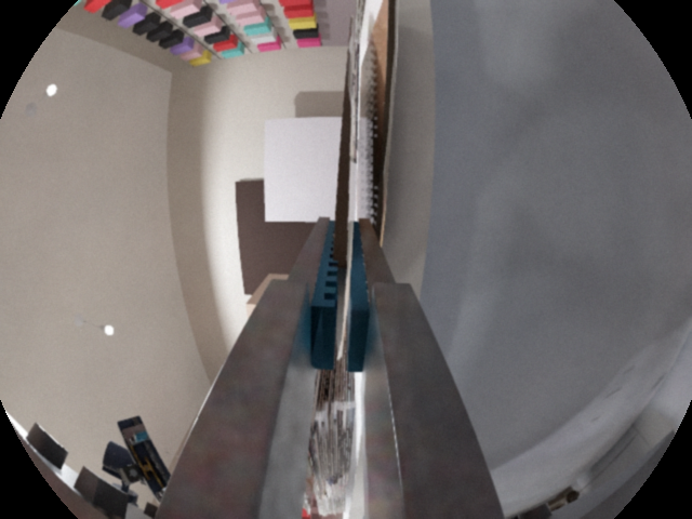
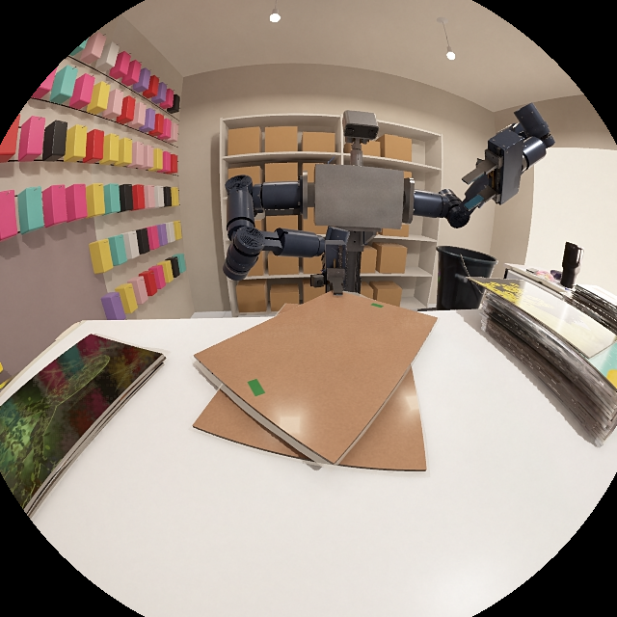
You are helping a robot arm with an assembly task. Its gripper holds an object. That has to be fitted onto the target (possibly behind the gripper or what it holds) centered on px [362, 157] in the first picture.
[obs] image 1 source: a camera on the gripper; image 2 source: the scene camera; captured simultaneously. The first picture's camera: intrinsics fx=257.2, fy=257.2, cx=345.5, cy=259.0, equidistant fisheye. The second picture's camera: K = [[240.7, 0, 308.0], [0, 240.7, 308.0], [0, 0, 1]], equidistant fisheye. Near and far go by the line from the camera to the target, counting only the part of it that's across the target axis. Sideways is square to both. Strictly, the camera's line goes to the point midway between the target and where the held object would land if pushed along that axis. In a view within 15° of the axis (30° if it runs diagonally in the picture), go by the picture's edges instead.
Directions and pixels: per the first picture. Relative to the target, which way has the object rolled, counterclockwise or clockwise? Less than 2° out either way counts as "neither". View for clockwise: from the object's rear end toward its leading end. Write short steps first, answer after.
Across its leading end, its midline runs from (346, 234) to (355, 49)
Matched to the target, that would run from (345, 266) to (354, 46)
So it's rolled about 27° clockwise
So: Clockwise
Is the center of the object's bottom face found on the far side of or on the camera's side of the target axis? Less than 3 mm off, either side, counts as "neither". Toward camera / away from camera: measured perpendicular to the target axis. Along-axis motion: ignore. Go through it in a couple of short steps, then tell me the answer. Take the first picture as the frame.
The first picture: leading end at (349, 169), target at (362, 157)
The second picture: leading end at (336, 337), target at (329, 355)
Let g be the gap along the axis, d the offset away from the first picture's camera, and s the offset downward in the first picture
s ≈ 11.2 mm
In the first picture it looks 10.6 mm out along the axis: 1.0 g + 0.05 d = 10.6
In the second picture it looks 23.8 mm out along the axis: 0.81 g - 0.58 d + 0.07 s = 23.8
Solving: g = 11.8 mm, d = -23.3 mm
So: Camera's side
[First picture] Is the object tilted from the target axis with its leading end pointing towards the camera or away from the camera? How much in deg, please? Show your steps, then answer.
If it were straight, the object would be seen about 90° from end-on
It's seen about 89° from end-on
Its rear end leans 90 - 89 = 1° towards the camera, so its leading end points away from the camera
So: Away, 1°
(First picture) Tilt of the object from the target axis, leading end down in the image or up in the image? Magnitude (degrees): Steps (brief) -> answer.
Leading end at (349, 169)
10 mm back along its center line: (337, 168)
If it were straight, that would be at (337, 168)
The difference has a component of 0.2 px up in the image
At about 1.16 px/mm, that's 0.2 / 1.16 = 0.2 mm
Its rear end leans asin(0.2 / 10) = 1° that way, so its leading end points down in the image
So: Down, 1°
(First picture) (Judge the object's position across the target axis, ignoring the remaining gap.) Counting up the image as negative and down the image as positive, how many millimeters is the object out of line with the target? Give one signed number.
+11.2 mm
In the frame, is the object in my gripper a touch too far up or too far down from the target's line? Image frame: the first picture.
down
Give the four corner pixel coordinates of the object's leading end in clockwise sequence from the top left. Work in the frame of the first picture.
(355, 13), (351, 333), (341, 369), (348, 150)
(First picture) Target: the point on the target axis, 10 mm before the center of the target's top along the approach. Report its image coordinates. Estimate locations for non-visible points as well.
(351, 156)
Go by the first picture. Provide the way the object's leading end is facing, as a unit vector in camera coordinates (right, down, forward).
[1.00, 0.04, 0.01]
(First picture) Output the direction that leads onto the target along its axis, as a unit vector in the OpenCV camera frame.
[1.00, 0.03, -0.01]
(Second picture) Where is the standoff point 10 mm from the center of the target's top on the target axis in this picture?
(329, 348)
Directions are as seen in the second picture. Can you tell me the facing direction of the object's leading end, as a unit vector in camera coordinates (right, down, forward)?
[0.02, 0.91, 0.40]
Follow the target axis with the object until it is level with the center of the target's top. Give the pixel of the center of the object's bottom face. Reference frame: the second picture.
(336, 344)
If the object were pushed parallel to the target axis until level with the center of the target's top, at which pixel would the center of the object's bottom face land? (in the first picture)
(363, 169)
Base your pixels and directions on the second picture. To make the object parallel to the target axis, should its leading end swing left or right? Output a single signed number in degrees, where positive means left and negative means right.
1
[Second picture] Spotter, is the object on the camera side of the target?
No
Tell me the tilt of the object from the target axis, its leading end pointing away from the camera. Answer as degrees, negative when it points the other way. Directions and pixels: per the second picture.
-1
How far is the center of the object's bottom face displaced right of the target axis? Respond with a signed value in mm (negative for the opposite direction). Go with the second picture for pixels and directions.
7.7
